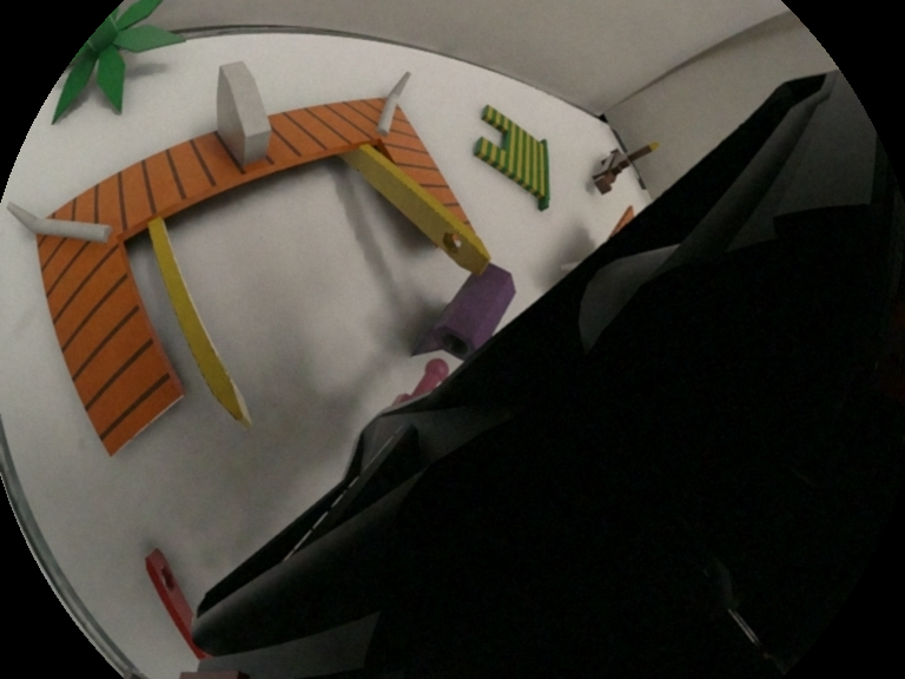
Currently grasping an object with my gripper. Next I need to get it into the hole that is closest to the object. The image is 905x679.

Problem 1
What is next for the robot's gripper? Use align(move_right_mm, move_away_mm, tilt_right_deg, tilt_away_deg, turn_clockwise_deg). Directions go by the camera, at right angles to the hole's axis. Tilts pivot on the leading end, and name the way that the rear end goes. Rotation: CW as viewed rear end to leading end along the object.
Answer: align(0.4, -6.8, 0, 7, 0)
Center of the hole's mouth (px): (454, 344)
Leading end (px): (442, 361)
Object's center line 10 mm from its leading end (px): (429, 381)
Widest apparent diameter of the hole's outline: 31 px
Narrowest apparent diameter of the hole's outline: 15 px
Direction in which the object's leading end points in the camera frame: [0.44, -0.68, 0.59]
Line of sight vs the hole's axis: 62°
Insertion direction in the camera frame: [0.47, -0.74, 0.48]
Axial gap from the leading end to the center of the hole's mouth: 5 mm
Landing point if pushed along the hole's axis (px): (449, 351)
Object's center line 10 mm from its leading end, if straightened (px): (428, 382)
